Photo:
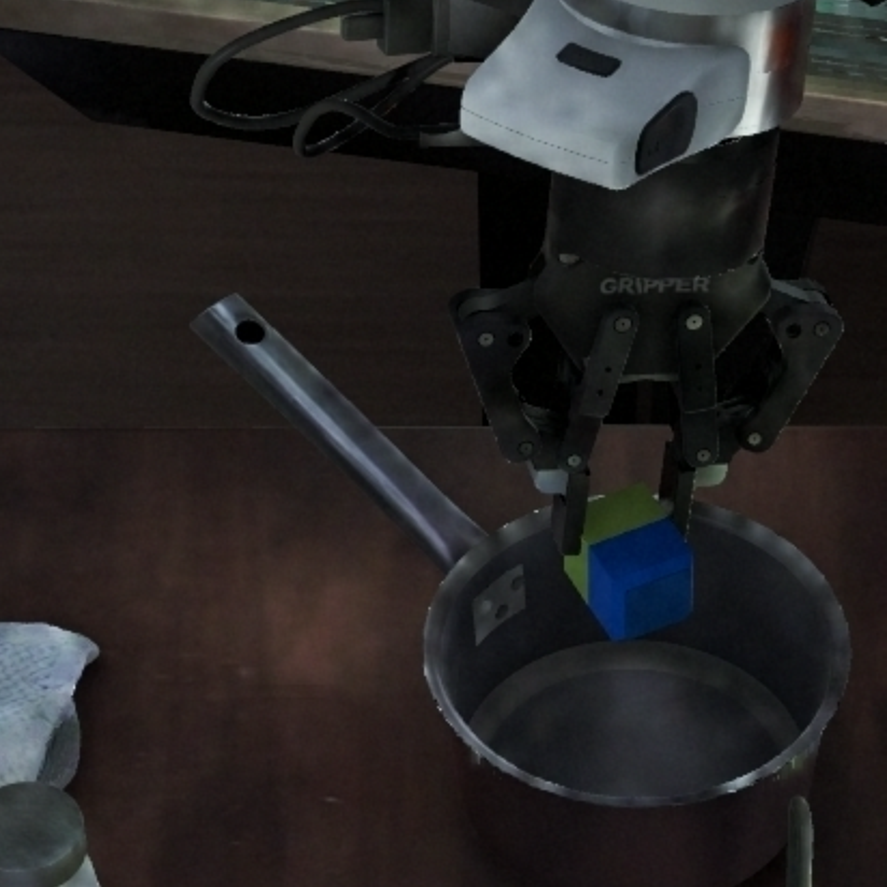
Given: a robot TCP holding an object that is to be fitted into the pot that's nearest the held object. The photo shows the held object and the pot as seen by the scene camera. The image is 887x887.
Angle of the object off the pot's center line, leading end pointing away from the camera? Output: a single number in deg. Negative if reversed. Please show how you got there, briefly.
If it were straight, the object would be seen about 43° from end-on
It's seen about 42° from end-on
Its back end leans 43 - 42 = 1° closer to the camera, so its leading end points farther from the camera
Final answer: 1

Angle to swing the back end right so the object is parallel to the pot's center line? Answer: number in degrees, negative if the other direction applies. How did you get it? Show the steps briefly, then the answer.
Leading end at (628, 592)
30 mm back along its center line: (629, 536)
If it were straight, that would be at (630, 535)
The difference has a component of 0.5 px left
At about 2.83 px/mm, that's 0.5 / 2.83 = 0.2 mm
Its back end leans asin(0.2 / 30) = 0° that way
Final answer: 0

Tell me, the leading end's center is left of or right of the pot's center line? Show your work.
Leading end at (628, 592), pot at (635, 645)
Gap along the axis ≈ 19.3 mm
Pushed straight in, it lands at (628, 629)
Its miss has a component of 7.5 px left
Scale that way ≈ 2.77 px/mm
Offset = 7.5 / 2.77 = 2.7 mm
Final answer: Left

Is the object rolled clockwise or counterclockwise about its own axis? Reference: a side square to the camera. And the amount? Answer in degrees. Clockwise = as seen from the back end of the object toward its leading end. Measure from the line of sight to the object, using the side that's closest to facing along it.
28 deg counterclockwise

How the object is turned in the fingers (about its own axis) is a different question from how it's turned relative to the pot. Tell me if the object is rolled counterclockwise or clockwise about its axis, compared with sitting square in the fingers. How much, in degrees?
16 deg counterclockwise

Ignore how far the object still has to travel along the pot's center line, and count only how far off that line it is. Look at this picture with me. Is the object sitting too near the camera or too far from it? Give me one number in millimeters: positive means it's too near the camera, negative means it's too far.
-7.9 mm

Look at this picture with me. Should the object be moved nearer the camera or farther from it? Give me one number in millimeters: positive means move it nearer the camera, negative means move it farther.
+7.9 mm
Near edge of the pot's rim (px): (632, 798)
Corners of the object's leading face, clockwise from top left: (563, 570), (642, 541), (694, 615), (614, 645)
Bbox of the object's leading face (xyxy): [563, 541, 694, 645]
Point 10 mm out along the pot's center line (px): (635, 626)
